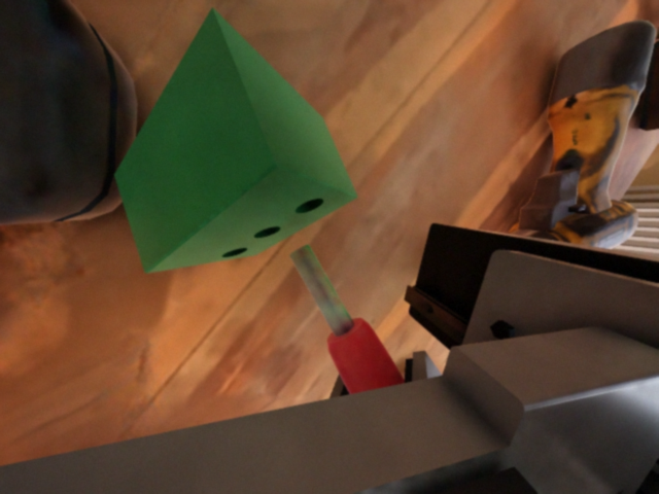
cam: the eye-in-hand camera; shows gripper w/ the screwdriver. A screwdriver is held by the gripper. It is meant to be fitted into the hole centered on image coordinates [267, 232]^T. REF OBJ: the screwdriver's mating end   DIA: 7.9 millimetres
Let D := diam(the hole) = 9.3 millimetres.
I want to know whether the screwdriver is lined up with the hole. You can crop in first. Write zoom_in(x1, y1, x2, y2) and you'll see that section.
zoom_in(200, 130, 370, 300)
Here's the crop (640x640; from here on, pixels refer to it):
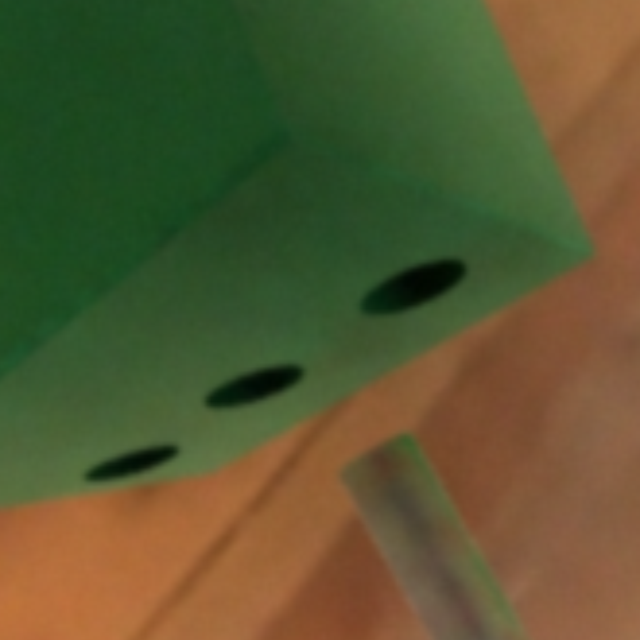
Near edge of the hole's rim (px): [247, 374]

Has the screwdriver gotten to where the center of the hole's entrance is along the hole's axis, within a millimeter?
No
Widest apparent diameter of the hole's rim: 106 px
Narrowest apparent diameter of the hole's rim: 28 px
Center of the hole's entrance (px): [255, 387]
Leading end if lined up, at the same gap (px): [293, 484]
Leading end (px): [373, 452]

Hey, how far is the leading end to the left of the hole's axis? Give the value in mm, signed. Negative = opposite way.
-8

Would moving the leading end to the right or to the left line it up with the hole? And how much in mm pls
Left, 8 mm
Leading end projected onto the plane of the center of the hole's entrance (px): [335, 356]
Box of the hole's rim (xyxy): [204, 365, 304, 407]
